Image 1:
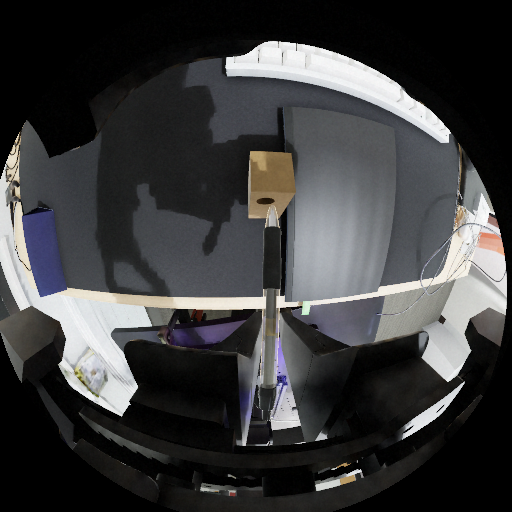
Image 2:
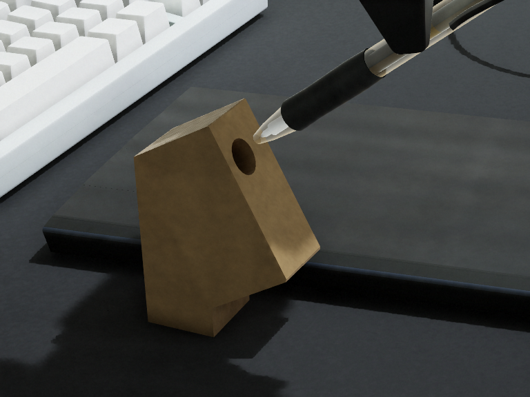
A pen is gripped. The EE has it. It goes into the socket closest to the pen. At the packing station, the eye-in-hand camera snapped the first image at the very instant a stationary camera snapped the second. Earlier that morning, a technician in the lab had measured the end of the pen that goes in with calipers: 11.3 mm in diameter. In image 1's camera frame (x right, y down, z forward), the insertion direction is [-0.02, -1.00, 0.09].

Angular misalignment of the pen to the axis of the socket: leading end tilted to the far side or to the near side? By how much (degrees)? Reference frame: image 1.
10 degrees to the far side

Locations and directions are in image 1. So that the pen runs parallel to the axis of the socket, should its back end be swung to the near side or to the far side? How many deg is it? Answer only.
10 degrees to the far side

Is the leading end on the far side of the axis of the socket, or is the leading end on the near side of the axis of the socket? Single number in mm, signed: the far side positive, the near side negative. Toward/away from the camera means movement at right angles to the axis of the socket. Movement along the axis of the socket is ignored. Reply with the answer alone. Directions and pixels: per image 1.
-2.5

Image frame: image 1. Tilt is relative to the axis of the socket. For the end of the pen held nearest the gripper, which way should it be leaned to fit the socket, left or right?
right

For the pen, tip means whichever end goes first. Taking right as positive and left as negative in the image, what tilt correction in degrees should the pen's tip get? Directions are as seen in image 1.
-2°

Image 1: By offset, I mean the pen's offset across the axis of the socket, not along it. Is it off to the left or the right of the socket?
right
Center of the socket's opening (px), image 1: (265, 201)
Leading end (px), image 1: (272, 206)
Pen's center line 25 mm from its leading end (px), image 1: (272, 241)
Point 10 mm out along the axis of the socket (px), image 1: (266, 214)
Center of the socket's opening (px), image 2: (243, 156)
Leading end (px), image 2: (256, 139)
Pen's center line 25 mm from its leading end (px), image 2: (309, 105)
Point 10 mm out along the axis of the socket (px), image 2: (267, 147)
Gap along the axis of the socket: 5.1 mm
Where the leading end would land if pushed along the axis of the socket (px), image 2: (244, 144)
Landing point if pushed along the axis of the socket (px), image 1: (271, 199)
